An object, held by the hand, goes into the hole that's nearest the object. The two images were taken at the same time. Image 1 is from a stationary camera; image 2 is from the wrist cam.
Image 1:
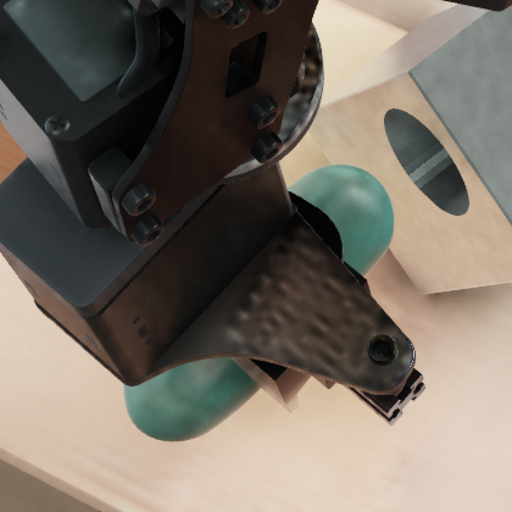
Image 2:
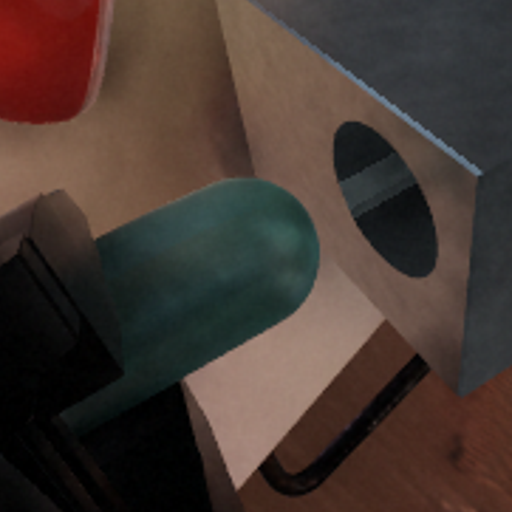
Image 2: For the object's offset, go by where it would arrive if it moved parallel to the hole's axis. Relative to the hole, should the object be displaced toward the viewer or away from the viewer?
Away from the viewer
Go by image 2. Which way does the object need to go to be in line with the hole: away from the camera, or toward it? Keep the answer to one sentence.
It needs to go away from the camera.
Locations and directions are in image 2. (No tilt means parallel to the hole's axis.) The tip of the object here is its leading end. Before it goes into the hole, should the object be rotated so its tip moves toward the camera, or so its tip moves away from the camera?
It should be rotated so its tip moves away from the camera.
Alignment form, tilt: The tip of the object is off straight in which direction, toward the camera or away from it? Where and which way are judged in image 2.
The tip is off straight by 13° toward the camera.
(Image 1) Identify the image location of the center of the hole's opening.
(426, 162)
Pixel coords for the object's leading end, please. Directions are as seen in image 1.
(376, 180)
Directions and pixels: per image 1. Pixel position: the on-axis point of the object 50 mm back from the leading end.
(221, 340)
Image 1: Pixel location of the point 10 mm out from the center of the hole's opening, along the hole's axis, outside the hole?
(393, 187)
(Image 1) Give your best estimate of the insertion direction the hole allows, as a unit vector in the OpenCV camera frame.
[0.74, -0.57, 0.36]
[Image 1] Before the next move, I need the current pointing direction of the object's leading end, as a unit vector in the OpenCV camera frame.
[0.68, -0.70, 0.20]
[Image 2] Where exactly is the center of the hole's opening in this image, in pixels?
(380, 201)
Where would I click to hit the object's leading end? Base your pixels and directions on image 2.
(310, 216)
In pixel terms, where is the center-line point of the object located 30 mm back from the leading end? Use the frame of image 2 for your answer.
(136, 310)
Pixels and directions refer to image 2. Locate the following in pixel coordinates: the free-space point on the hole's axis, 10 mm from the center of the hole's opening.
(327, 231)
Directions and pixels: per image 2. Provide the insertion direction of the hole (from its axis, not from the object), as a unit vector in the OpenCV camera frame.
[0.87, -0.46, 0.18]
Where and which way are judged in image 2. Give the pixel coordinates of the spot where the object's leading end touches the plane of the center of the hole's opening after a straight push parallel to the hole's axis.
(374, 180)
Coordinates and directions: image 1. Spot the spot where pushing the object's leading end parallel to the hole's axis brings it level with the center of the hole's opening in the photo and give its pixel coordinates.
(414, 150)
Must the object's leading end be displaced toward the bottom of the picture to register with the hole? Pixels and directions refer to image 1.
Yes
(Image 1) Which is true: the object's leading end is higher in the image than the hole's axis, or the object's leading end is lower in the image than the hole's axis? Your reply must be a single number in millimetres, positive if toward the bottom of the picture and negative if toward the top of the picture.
-3.7
